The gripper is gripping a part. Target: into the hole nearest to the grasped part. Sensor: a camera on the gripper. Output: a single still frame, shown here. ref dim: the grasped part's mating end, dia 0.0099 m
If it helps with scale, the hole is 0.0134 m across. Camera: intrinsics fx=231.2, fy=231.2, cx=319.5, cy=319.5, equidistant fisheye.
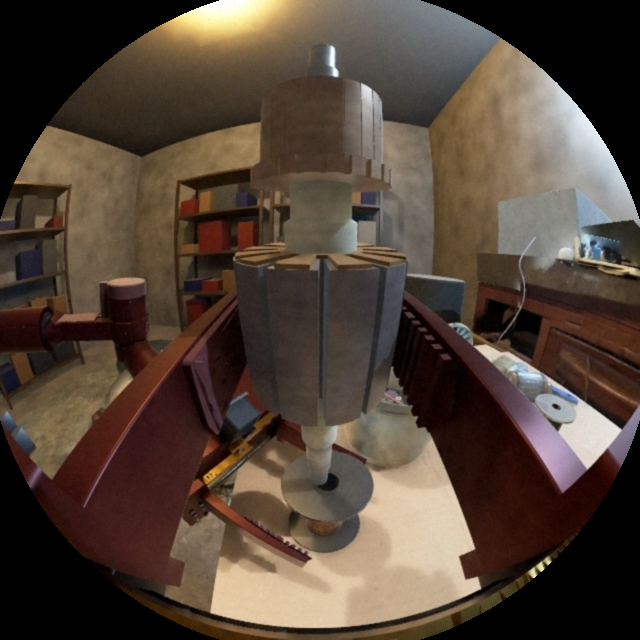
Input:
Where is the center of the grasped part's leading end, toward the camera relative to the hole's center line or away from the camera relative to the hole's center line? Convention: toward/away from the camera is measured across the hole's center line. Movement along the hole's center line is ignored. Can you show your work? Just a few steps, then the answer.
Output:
Lower end at [318, 478], hole at [327, 481]
Gap along the axis ≈ 5.6 mm
Pushed straight in, it lands at [318, 483]
Its miss has a component of 2.5 px toward the camera
Scale that way ≈ 1.29 px/mm
Offset = 2.5 / 1.29 = 1.9 mm
Answer: Toward
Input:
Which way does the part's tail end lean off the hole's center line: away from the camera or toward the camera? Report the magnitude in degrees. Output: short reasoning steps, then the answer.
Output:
If it were straight, the part would be seen about 35° from end-on
It's seen about 26° from end-on
Its tail end leans 35 - 26 = 9° toward the camera, so its lower end points away from the camera
Answer: Toward, 9 deg
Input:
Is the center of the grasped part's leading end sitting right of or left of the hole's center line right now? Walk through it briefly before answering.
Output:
Lower end at [318, 478], hole at [327, 481]
Gap along the axis ≈ 5.6 mm
Pushed straight in, it lands at [318, 483]
Its miss has a component of 8.9 px left
Scale that way ≈ 1.7 px/mm
Offset = 8.9 / 1.7 = 5.2 mm
Answer: Left
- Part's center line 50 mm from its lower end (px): [319, 428]
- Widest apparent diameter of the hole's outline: 23 px
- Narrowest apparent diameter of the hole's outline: 17 px
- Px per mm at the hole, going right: 1.7
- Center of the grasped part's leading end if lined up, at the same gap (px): [328, 476]
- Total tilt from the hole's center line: 10 deg
